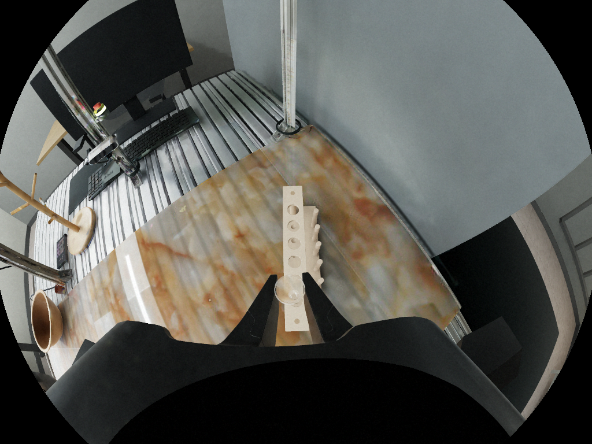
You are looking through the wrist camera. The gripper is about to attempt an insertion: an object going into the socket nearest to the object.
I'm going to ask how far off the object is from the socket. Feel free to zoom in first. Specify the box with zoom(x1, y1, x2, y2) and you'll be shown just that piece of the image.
zoom(240, 250, 340, 350)
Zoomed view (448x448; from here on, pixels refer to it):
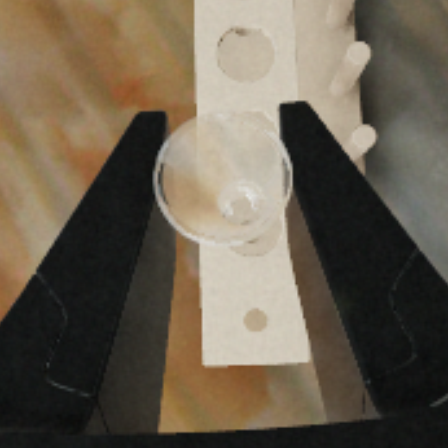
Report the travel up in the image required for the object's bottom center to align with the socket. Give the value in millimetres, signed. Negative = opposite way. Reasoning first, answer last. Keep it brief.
Bottom at [242, 203], socket at [252, 226]
Gap along the axis ≈ 20.3 mm
Pushed straight in, it lands at [242, 206]
Its miss has a component of 19.7 px up in the image
Scale that way ≈ 3.06 px/mm
Offset = 19.7 / 3.06 = 6.4 mm
So: -6.4
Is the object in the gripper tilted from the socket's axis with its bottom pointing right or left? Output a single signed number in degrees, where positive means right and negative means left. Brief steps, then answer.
Bottom at [242, 203]
50 mm back along its center line: [239, 199]
If it were straight, that would be at [241, 192]
The difference has a component of 2.1 px left
At about 4.04 px/mm, that's 2.1 / 4.04 = 0.5 mm
Its tail end leans asin(0.5 / 50) = 1° that way, so its bottom points right
So: 1
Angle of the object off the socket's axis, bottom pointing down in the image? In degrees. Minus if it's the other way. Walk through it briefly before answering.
Bottom at [242, 203]
50 mm back along its center line: [239, 199]
If it were straight, that would be at [241, 192]
The difference has a component of 7.0 px down in the image
At about 3.96 px/mm, that's 7.0 / 3.96 = 1.8 mm
Its tail end leans asin(1.8 / 50) = 2° that way, so its bottom points up in the image
So: -2
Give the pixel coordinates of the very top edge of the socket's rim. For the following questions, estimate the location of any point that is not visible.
[252, 196]
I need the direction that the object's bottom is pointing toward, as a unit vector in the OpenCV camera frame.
[0.00, 0.36, 0.93]
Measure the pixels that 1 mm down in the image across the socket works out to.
3.1
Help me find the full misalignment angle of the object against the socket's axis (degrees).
2
